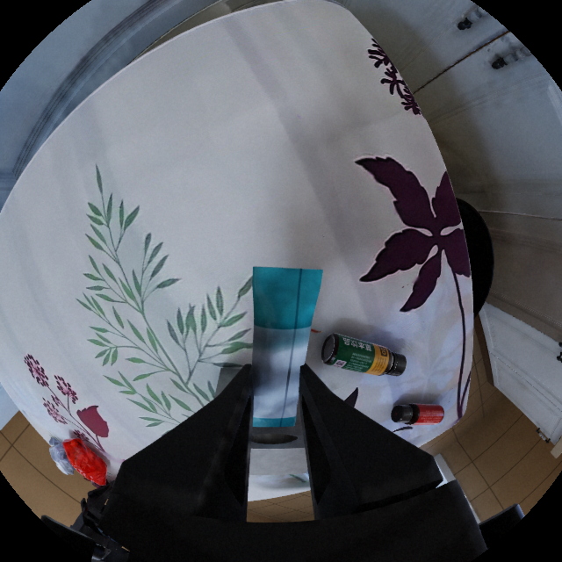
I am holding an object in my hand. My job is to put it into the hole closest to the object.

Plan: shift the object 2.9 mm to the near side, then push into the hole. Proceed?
No. Swing the object's back end 5° to the far side, pivoting on its leading end. Then make that move, and push it straight in.
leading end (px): [272, 426]
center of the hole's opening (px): [271, 438]
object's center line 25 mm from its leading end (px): [275, 399]
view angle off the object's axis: 34°
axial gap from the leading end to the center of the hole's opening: 8.7 mm
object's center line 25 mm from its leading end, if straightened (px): [275, 396]
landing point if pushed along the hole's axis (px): [271, 434]
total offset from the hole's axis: 3.0 mm
